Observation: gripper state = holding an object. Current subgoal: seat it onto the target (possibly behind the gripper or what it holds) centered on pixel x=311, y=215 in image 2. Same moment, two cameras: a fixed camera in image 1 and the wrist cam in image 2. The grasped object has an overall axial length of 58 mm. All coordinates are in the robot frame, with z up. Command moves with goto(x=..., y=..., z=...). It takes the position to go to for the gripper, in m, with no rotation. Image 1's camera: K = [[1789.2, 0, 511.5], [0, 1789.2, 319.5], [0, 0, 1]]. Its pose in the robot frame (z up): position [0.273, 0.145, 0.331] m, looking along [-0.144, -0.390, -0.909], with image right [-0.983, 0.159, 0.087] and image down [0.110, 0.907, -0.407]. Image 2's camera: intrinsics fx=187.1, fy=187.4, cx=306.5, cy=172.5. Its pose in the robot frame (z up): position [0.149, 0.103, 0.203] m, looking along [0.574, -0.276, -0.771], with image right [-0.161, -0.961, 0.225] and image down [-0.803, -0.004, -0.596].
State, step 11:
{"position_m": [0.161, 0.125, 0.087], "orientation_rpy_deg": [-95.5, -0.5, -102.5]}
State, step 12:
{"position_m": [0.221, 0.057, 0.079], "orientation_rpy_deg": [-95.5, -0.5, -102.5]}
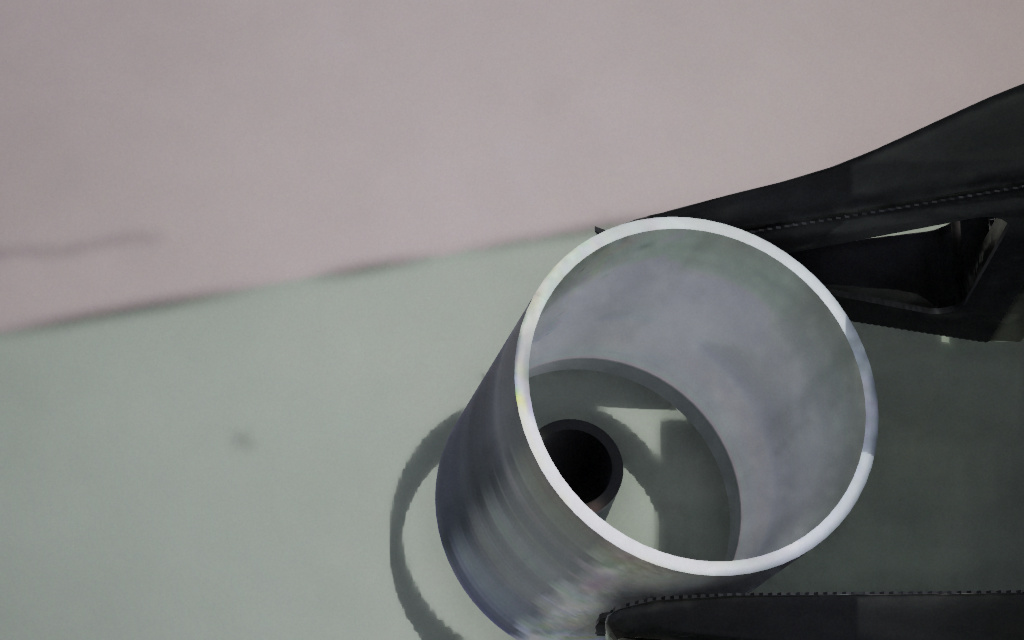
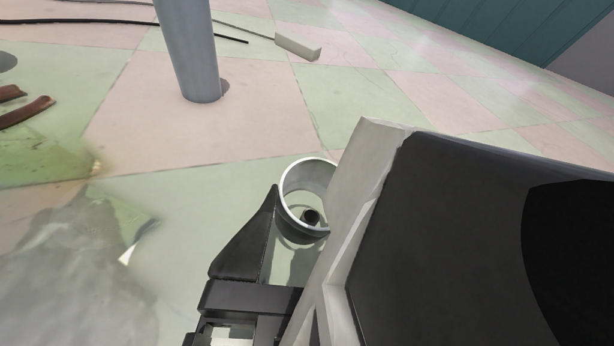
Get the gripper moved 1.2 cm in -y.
goto(x=0.221, y=0.045, z=0.079)
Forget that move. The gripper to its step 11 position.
goto(x=0.161, y=0.125, z=0.087)
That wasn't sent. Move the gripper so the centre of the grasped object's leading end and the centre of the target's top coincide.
goto(x=0.222, y=0.048, z=0.073)
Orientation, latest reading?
[-95.5, -0.5, -102.5]
